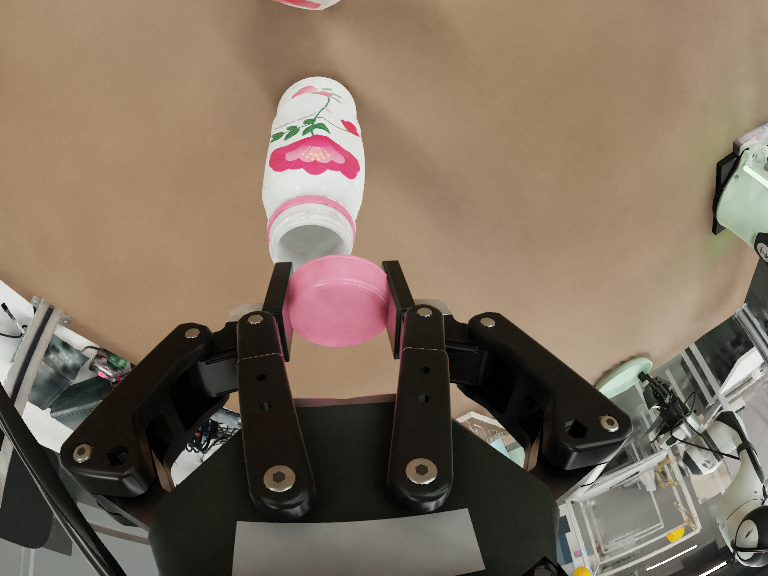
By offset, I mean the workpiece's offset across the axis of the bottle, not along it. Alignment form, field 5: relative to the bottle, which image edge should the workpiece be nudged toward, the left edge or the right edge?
Left edge

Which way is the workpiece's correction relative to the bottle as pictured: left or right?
Left
